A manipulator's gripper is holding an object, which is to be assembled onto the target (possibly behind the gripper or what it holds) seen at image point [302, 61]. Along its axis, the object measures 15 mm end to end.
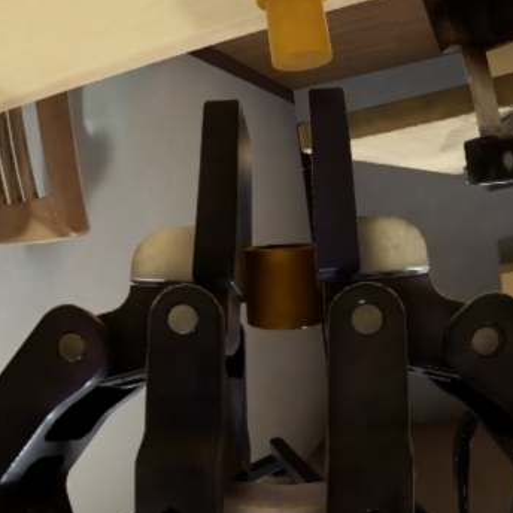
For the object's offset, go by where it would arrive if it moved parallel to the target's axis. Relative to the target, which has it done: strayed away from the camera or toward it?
away
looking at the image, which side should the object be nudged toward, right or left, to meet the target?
right
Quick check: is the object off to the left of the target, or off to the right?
It's off to the left.
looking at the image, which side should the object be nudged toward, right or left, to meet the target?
right
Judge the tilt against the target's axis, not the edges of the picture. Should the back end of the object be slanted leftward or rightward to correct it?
It should be slanted rightward.
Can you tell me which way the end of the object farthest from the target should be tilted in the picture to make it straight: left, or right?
Right
